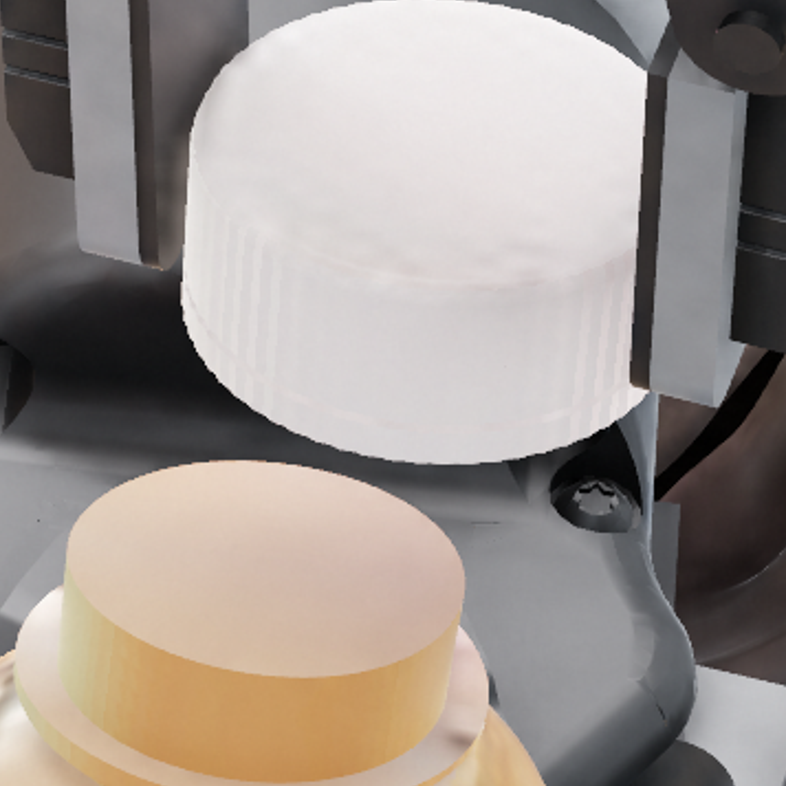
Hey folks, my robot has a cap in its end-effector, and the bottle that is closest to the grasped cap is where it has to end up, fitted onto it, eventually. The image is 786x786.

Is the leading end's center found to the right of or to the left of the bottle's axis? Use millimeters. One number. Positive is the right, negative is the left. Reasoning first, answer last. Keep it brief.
Leading end at (428, 310), bottle at (267, 565)
Gap along the axis ≈ 25.1 mm
Pushed straight on, it lands at (393, 580)
Its miss has a component of 126.0 px to the right
Scale that way ≈ 12.52 px/mm
Offset = 126.0 / 12.52 = 10.1 mm
Answer: 10.1

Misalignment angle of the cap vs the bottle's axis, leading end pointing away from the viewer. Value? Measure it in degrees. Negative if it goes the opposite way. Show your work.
Leading end at (428, 310)
10 mm back along its center line: (437, 208)
If it were straight, that would be at (443, 199)
The difference has a component of 8.5 px toward the viewer
At about 6.29 px/mm, that's 8.5 / 6.29 = 1.4 mm
Its upper end leans asin(1.4 / 10) = 8° that way, so its leading end points away from the viewer
Answer: 8

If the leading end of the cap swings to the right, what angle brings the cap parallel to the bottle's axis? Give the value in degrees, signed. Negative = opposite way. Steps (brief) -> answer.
Leading end at (428, 310)
10 mm back along its center line: (437, 208)
If it were straight, that would be at (443, 199)
The difference has a component of 5.0 px to the left
At about 12.95 px/mm, that's 5.0 / 12.95 = 0.4 mm
Its upper end leans asin(0.4 / 10) = 2° that way, so its leading end points to the right
Answer: -2
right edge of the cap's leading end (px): (676, 334)
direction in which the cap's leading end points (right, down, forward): [-0.02, 0.78, 0.62]
